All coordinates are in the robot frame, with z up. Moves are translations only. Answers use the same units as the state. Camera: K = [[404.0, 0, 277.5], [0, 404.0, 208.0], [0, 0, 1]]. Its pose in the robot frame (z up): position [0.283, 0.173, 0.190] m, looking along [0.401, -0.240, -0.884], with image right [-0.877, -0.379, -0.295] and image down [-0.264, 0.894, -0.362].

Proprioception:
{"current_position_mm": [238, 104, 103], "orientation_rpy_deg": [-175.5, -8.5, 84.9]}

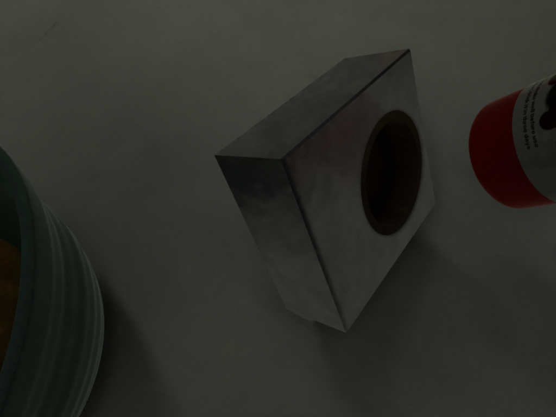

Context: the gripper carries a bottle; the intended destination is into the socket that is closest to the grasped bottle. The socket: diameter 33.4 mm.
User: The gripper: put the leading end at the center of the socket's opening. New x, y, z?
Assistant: [266, 116, 101]
